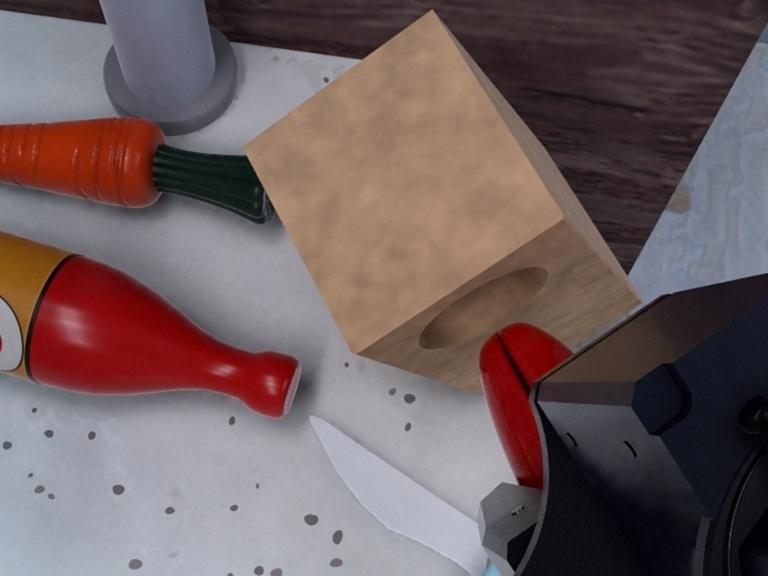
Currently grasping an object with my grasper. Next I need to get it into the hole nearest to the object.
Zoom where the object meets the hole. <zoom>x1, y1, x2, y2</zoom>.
<zoom>380, 190, 630, 440</zoom>
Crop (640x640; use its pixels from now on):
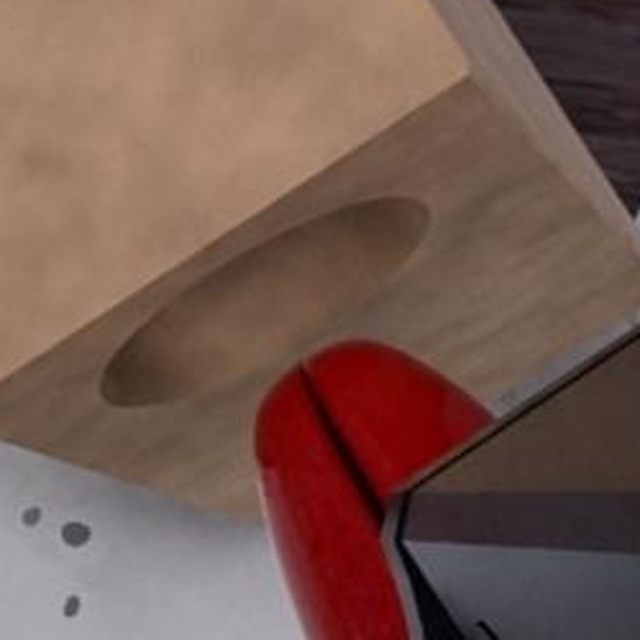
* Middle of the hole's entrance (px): (265, 305)
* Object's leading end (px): (302, 359)
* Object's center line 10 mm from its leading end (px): (370, 464)
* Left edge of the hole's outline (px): (103, 399)
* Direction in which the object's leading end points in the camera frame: [-0.53, -0.83, 0.16]
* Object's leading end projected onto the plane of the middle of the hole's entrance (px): (269, 302)
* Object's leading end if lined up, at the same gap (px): (298, 362)
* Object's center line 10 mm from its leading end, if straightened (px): (364, 464)
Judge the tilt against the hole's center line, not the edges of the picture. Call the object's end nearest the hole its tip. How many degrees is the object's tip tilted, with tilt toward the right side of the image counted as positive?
-3°
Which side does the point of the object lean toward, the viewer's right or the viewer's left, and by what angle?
The viewer's left, 3°
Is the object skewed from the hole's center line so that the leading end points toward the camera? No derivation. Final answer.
Yes
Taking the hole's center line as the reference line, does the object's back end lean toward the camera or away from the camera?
Away
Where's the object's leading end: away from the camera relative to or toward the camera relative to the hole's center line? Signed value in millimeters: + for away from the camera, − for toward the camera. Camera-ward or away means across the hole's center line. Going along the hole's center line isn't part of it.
0
